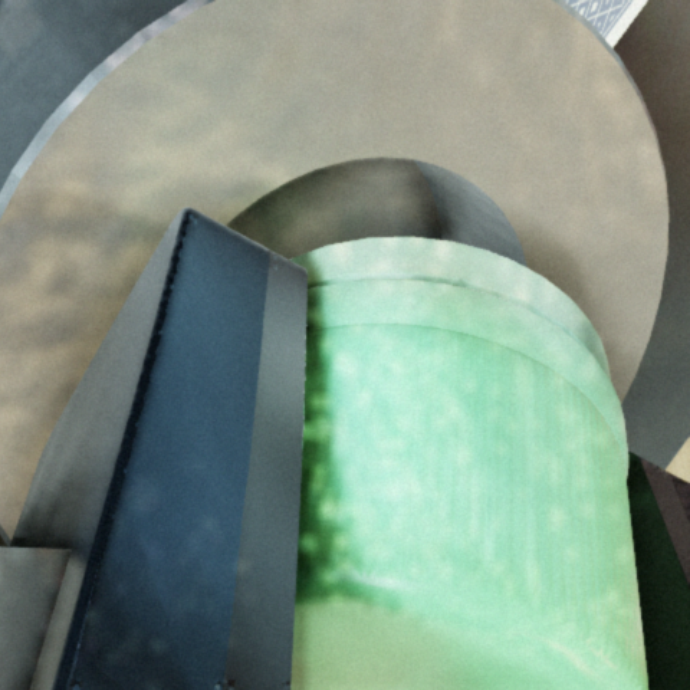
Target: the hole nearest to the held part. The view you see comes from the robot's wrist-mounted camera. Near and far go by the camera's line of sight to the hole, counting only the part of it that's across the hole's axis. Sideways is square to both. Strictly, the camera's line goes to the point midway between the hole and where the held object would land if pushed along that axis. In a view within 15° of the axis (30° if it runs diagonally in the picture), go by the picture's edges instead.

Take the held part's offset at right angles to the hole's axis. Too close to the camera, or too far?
Too close.
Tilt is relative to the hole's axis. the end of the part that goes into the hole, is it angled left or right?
right
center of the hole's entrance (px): (350, 359)
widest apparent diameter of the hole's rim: 418 px
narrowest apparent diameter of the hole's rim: 326 px
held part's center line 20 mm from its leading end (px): (378, 674)
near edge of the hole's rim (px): (222, 228)
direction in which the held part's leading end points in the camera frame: [0.19, -0.70, 0.69]
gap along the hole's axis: 9 mm
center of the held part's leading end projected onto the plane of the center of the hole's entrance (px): (343, 324)
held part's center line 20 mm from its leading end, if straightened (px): (603, 588)
